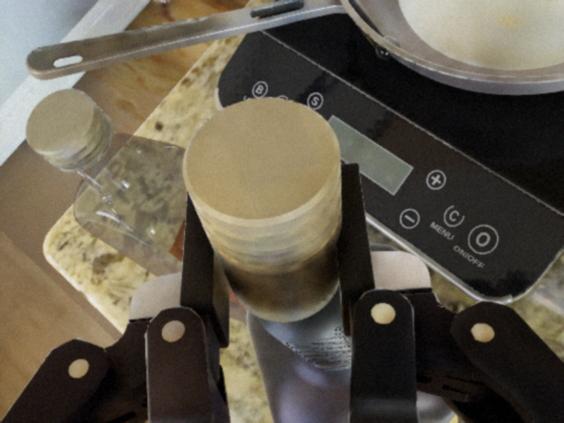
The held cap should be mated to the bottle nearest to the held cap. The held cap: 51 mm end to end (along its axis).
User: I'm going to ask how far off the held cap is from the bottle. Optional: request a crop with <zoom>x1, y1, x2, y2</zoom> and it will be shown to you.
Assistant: <zoom>80, 120, 360, 400</zoom>
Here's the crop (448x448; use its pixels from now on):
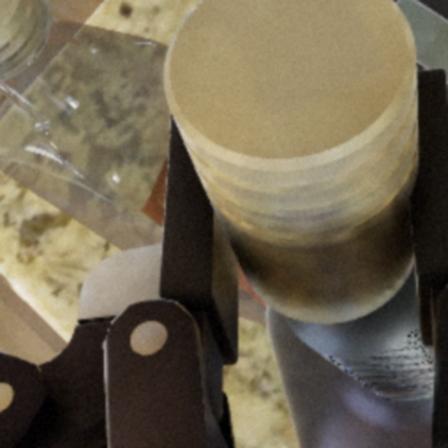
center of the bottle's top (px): (352, 277)
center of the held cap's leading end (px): (327, 238)
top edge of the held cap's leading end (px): (328, 160)
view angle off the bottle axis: 19.8°
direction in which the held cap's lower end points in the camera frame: [0.10, 0.52, 0.85]

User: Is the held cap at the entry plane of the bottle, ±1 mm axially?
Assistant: no
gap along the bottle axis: 17 mm
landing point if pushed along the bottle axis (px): (350, 266)

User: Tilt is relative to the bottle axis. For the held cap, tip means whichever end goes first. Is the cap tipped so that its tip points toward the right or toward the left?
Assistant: Its tip points toward the left.

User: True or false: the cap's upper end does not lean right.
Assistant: false

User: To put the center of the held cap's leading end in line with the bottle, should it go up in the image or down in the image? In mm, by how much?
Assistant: down, 2 mm

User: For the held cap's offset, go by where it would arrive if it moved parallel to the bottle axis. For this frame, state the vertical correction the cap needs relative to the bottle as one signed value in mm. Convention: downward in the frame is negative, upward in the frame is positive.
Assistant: -2 mm

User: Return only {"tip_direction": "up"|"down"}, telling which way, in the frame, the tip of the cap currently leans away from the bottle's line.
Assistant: {"tip_direction": "down"}
